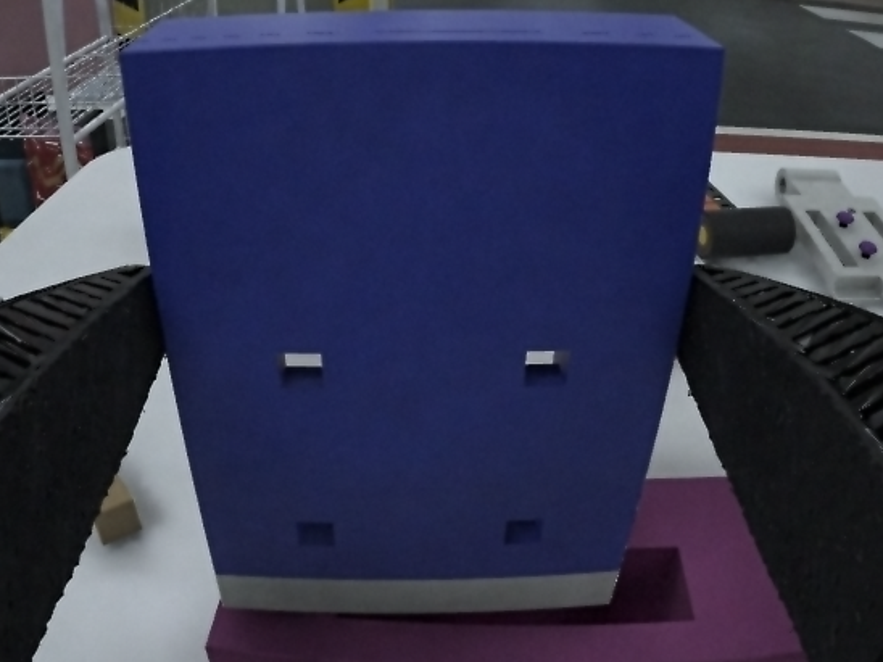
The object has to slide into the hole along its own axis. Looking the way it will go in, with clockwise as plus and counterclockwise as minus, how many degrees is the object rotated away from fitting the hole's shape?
-4°

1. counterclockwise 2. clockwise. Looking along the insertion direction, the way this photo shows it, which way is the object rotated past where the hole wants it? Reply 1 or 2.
1

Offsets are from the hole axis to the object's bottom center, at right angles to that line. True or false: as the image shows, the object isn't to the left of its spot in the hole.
False

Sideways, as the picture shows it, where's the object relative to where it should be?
Too far left

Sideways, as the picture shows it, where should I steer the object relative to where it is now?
Further right
